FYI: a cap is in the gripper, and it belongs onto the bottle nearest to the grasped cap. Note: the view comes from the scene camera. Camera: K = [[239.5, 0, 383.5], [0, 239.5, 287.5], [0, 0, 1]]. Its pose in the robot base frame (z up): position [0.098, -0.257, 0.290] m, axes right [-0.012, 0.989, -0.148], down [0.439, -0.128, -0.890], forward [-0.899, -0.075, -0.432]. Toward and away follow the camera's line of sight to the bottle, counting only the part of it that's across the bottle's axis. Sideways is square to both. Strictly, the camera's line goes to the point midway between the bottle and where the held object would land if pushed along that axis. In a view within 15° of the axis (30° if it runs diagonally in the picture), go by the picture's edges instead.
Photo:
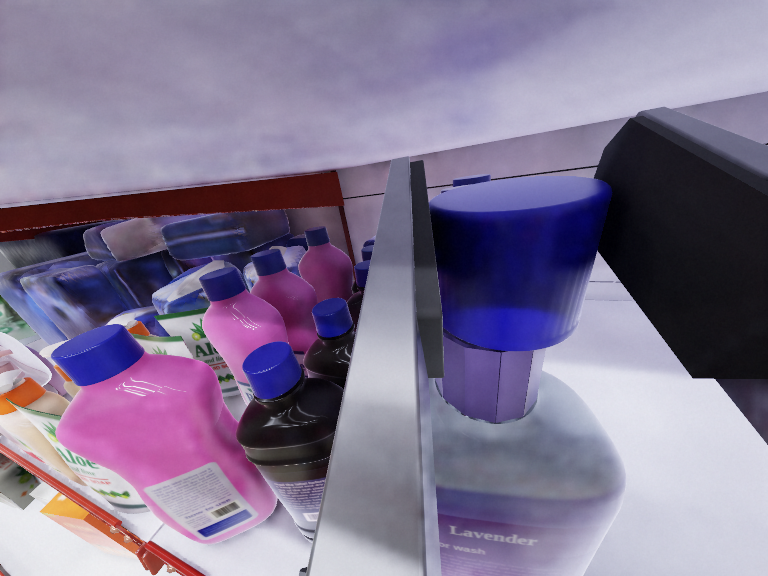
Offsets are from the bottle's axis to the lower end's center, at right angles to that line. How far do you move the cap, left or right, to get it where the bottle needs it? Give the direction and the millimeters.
3.5 mm left

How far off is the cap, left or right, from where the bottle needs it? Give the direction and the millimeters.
3.5 mm right

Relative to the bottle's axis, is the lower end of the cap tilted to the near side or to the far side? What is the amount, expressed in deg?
4° to the far side

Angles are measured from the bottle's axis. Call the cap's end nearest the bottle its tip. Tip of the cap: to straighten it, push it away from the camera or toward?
Toward

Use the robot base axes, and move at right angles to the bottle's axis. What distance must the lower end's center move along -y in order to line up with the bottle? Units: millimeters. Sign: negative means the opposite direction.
3.9

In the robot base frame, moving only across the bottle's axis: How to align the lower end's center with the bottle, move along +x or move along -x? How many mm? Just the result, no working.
0.3 mm +x

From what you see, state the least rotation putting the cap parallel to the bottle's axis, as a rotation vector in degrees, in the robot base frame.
[-1, -4, 0]

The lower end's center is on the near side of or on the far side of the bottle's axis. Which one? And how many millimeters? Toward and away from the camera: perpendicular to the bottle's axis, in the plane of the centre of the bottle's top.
1.8 mm to the far side

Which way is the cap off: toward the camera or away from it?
Away from the camera, 1.8 mm.

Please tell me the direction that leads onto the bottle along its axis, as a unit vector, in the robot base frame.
[0.00, 0.00, -1.00]
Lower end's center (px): (497, 304)
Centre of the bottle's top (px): (484, 315)
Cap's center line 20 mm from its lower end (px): (502, 242)
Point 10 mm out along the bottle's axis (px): (486, 287)
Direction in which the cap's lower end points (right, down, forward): [0.17, 0.86, 0.48]
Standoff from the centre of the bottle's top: 3.2 mm
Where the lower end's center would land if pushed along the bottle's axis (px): (497, 313)
